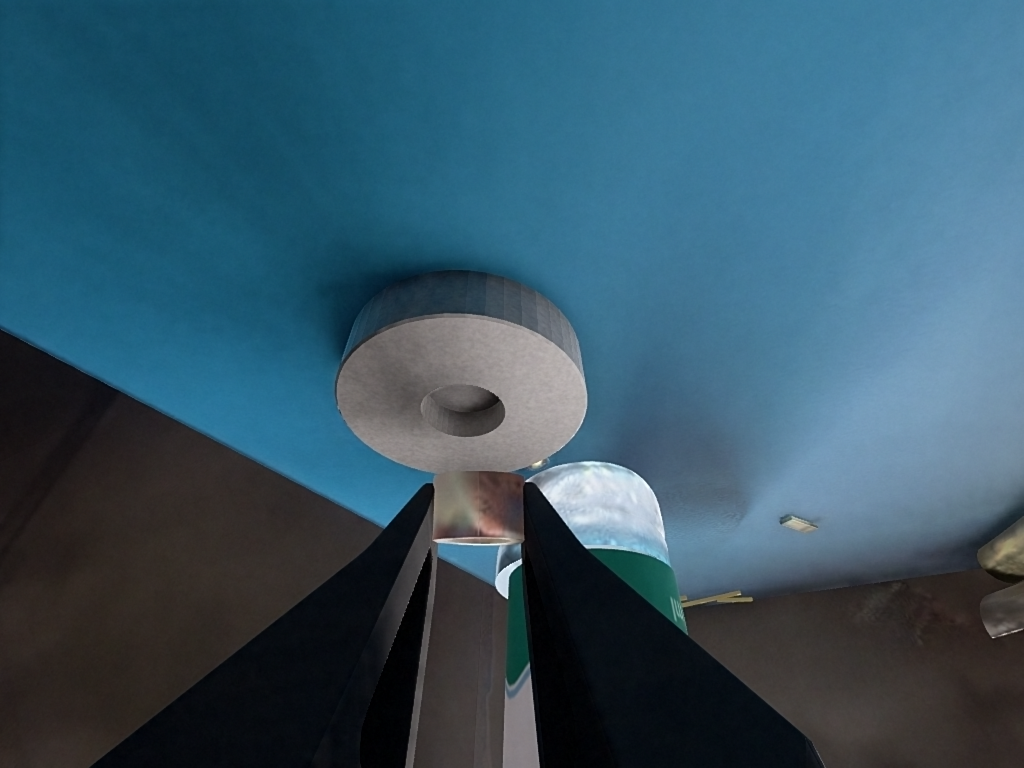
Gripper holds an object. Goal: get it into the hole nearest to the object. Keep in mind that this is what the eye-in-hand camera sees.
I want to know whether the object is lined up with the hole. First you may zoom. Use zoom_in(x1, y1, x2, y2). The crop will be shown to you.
zoom_in(420, 320, 690, 590)
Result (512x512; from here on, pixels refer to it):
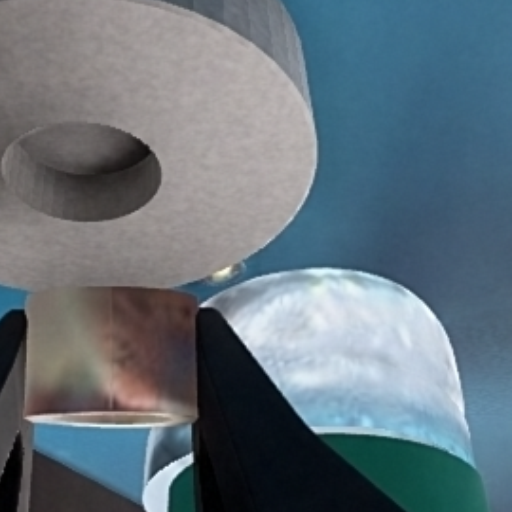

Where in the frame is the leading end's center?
(112, 299)

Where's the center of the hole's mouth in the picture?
(81, 175)

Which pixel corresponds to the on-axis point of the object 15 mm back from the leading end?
(110, 424)

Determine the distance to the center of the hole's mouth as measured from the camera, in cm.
12.5 cm

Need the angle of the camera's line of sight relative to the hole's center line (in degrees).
51°

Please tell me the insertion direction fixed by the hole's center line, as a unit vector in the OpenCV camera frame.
[-0.01, -0.74, 0.67]

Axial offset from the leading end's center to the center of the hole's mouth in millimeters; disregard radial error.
19.8 mm

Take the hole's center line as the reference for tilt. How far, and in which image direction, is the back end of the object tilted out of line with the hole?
2° to the right

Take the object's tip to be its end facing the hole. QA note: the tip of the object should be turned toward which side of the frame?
Right

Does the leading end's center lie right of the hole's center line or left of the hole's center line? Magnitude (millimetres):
Right, 5.1 mm

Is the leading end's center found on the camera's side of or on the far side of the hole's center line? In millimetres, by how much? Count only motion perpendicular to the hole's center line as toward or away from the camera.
Far side, 0.4 mm

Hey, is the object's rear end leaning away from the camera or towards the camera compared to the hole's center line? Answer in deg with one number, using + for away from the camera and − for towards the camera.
22
